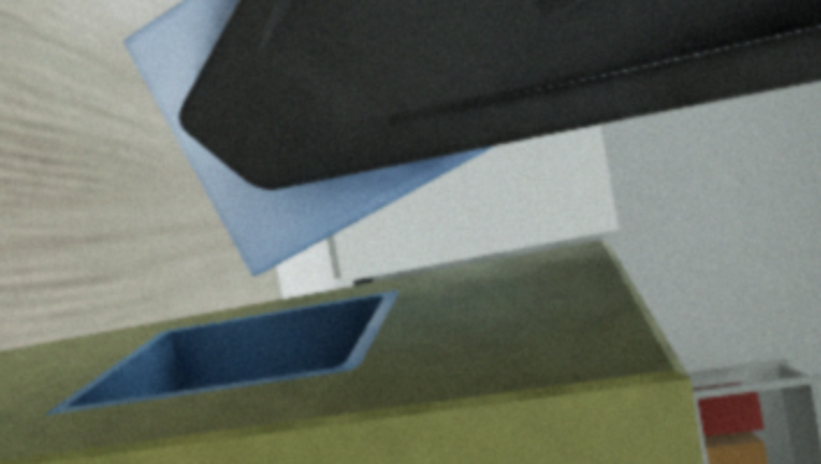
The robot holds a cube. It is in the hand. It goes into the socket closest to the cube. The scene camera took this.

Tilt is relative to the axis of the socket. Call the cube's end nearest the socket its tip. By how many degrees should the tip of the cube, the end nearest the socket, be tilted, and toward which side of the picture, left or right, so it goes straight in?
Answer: 15° to the left

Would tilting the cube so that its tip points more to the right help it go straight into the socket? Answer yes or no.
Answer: no

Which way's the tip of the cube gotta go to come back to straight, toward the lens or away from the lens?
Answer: Away

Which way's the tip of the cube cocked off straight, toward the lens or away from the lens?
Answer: Toward

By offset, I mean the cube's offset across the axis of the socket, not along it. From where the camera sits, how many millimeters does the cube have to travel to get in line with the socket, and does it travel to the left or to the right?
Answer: 20.3 mm, to the left

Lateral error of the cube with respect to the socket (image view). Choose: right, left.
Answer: Right

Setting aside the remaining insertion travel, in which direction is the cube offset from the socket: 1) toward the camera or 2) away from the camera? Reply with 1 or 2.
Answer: 2

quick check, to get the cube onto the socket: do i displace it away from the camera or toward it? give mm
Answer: toward the camera, 2.5 mm

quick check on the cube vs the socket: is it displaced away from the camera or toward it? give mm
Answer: away from the camera, 2.5 mm
